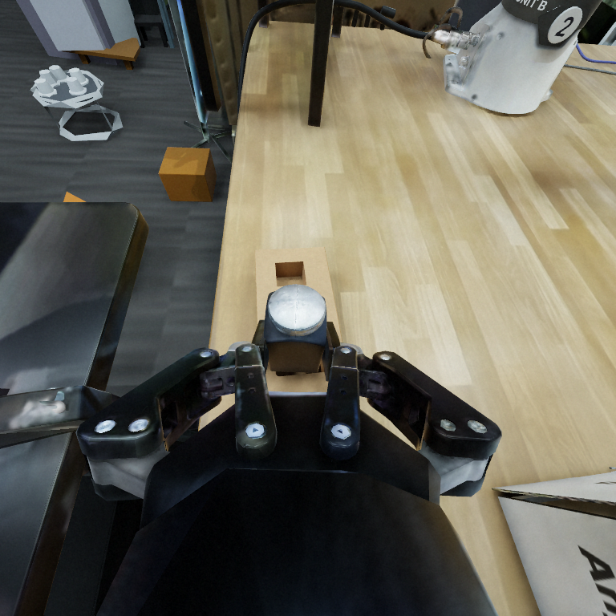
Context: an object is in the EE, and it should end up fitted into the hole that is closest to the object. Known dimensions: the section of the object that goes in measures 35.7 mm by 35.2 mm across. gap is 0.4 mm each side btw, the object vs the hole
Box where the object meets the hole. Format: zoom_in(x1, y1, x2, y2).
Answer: zoom_in(210, 260, 350, 400)
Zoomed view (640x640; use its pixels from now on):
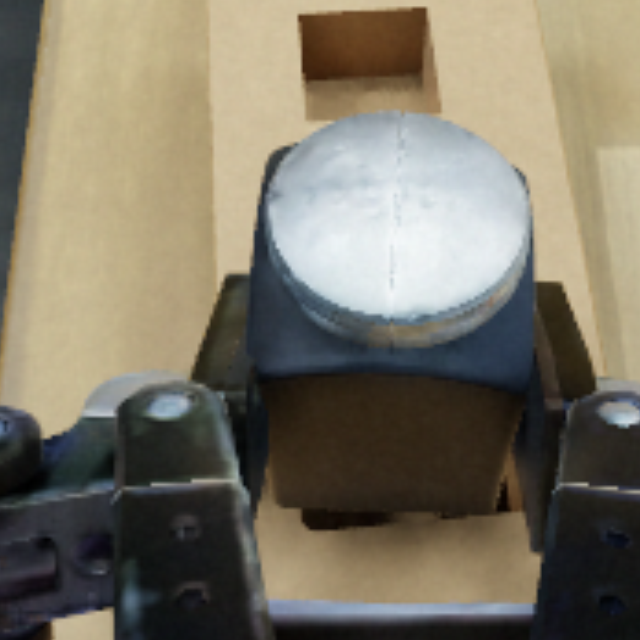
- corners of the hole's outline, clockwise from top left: (288, 323), (501, 306), (532, 510), (301, 533)
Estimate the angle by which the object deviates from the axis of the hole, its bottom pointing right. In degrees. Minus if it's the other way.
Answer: -0.2
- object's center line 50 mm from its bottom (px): (399, 270)
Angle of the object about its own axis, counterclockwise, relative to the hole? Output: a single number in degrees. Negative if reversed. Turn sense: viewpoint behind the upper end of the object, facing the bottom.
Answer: -7.7
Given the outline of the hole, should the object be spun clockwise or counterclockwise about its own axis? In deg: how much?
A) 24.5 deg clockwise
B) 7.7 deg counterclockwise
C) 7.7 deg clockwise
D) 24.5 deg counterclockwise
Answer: B
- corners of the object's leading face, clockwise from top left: (288, 307), (496, 316), (496, 518), (270, 510)
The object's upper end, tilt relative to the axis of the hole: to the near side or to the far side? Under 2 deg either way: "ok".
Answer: ok
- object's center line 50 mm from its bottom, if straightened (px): (397, 274)
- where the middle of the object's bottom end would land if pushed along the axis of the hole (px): (388, 411)
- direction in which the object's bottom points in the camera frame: [-0.07, 0.49, 0.87]
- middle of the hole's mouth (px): (406, 414)
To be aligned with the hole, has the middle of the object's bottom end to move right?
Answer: yes
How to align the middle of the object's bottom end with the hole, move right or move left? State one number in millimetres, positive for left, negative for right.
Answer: -3
